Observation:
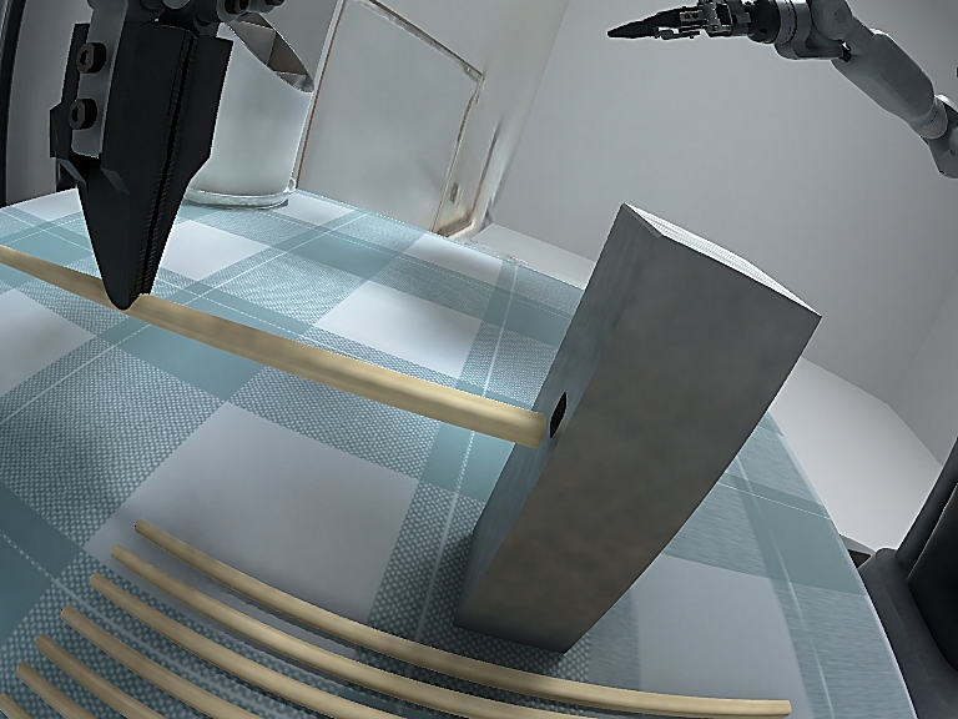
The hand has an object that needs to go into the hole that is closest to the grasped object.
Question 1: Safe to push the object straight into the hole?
Not yet. Swing the object's back end 3° up in the image, pivoting on its leading end. Shift the object 4.0 mm up in the image. Then push it straight in.

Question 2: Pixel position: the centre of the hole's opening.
(557, 415)

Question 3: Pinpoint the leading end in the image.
(541, 431)

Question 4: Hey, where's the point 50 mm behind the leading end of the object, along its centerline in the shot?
(292, 356)

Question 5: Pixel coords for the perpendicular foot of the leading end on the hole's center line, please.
(548, 411)

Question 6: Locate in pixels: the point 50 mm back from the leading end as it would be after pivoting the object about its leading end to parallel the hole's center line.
(296, 342)

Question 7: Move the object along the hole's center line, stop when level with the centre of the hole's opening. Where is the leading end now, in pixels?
(550, 435)
